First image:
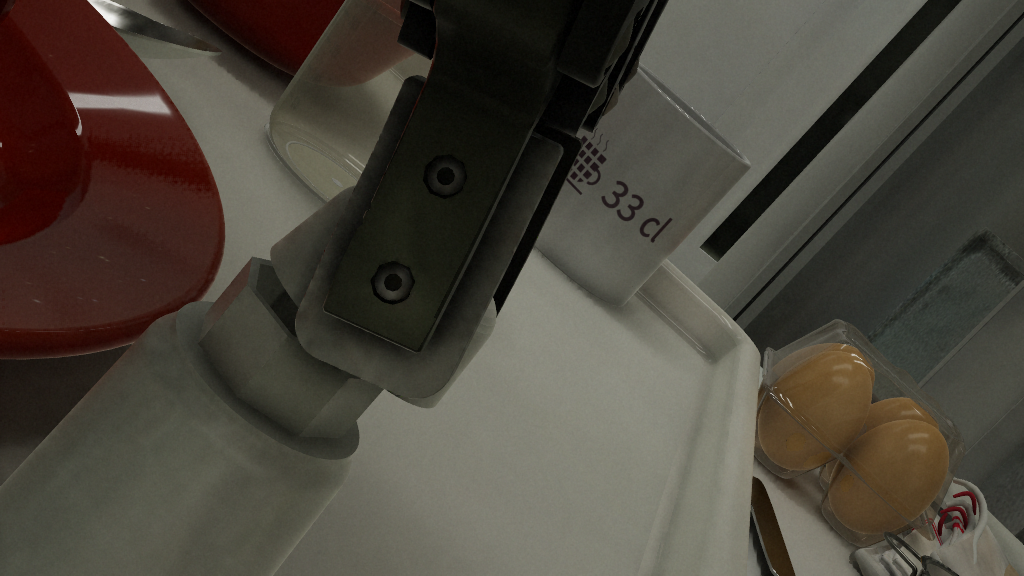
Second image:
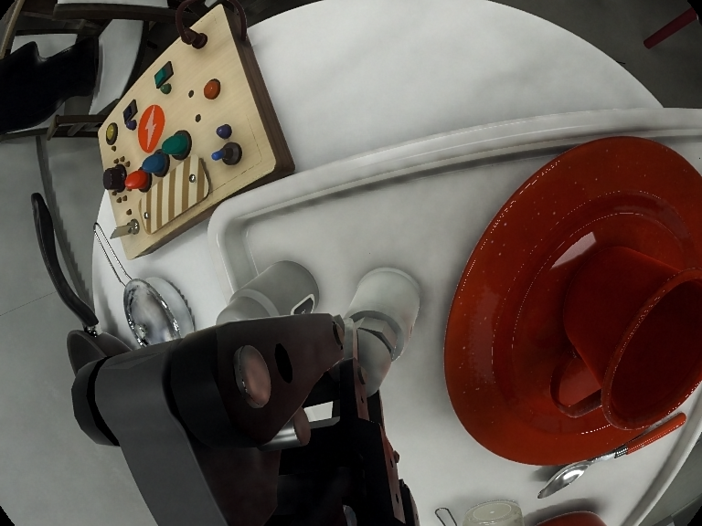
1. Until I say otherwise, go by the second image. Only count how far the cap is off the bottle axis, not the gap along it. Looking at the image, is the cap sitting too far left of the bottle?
Yes

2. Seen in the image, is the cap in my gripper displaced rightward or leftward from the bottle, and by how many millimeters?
Leftward, 3.3 mm

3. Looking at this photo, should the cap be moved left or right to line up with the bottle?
It should be moved right.

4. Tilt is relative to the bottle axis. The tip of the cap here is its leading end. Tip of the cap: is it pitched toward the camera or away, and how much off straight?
Toward, 5.9°

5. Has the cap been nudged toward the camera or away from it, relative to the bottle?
Away from it

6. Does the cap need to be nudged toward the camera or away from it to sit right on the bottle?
Toward it

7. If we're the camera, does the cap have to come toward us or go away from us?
toward us
